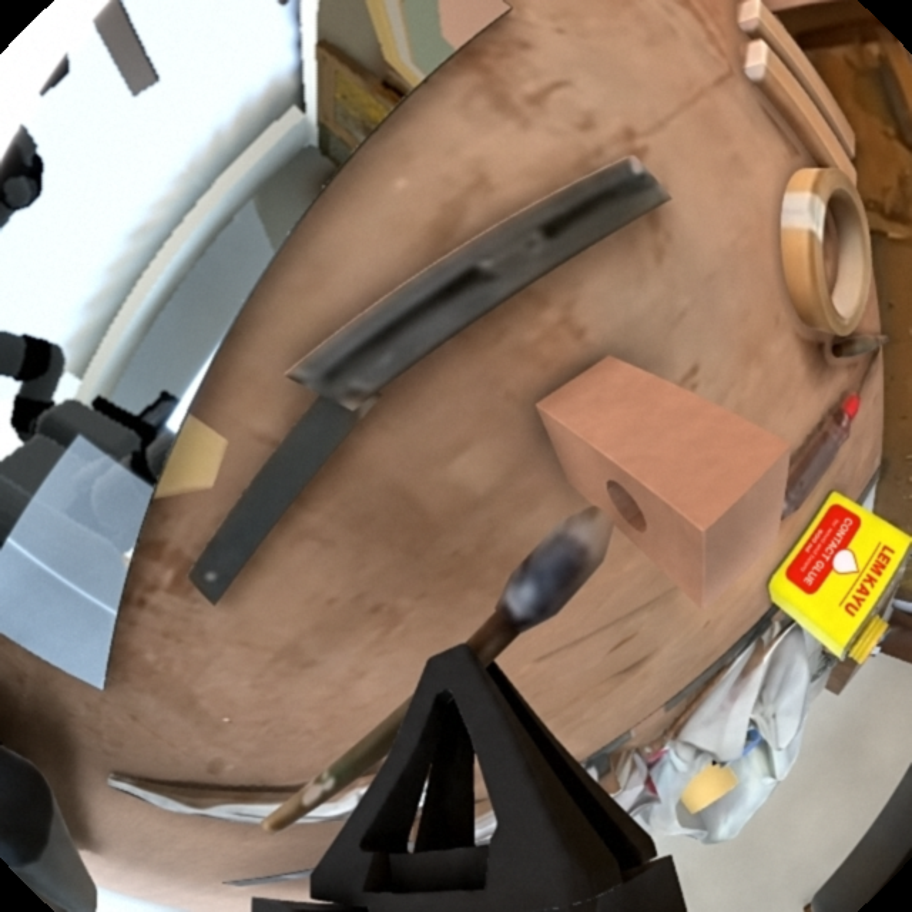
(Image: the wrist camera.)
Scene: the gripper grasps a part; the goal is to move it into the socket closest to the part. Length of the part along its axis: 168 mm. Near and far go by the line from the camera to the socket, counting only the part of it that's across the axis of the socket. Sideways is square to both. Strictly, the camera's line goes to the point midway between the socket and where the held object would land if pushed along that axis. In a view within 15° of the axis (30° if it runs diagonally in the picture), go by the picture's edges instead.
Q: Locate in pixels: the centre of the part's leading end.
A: (603, 515)

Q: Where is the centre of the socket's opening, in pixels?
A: (626, 506)

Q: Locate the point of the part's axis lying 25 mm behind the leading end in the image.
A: (547, 579)

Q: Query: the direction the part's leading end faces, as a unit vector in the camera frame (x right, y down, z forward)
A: [0.69, -0.72, 0.12]

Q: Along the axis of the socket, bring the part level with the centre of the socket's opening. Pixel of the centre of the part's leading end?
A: (623, 499)

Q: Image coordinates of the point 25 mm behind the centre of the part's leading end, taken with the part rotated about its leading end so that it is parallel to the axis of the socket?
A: (534, 564)

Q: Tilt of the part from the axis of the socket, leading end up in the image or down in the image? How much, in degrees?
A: 13° up

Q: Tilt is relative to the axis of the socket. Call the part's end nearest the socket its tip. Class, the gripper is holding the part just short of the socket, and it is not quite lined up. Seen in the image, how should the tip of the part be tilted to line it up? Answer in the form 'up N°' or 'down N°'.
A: down 13°

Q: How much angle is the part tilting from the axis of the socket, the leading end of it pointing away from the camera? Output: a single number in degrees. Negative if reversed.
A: 0

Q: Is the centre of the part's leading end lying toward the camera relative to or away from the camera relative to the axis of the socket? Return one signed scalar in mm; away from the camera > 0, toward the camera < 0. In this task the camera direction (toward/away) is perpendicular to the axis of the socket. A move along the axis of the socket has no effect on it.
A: -2.4
